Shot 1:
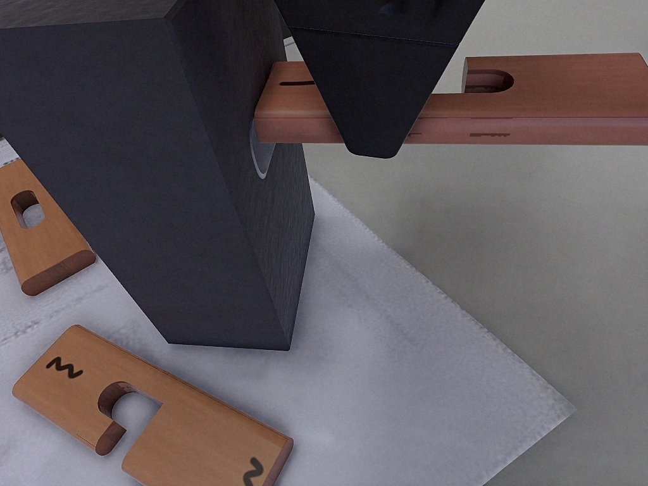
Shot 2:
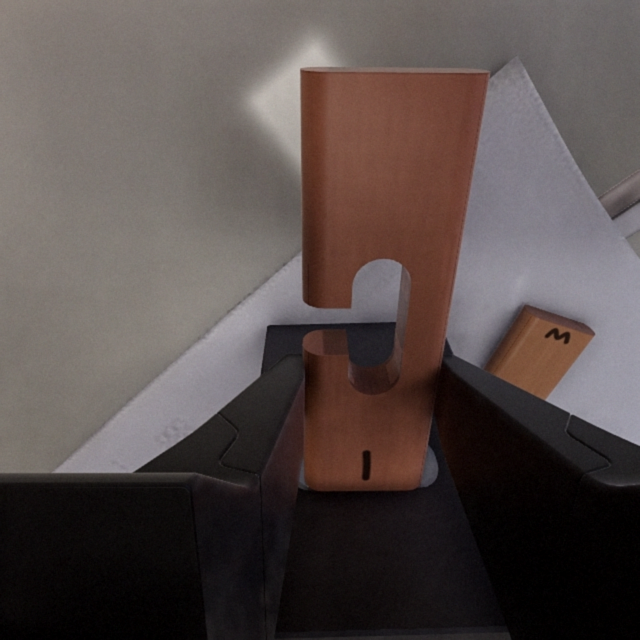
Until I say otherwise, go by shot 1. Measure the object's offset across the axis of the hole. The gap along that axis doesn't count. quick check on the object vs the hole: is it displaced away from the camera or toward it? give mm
toward the camera, 2.4 mm

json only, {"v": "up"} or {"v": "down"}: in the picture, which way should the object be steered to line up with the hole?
{"v": "down"}
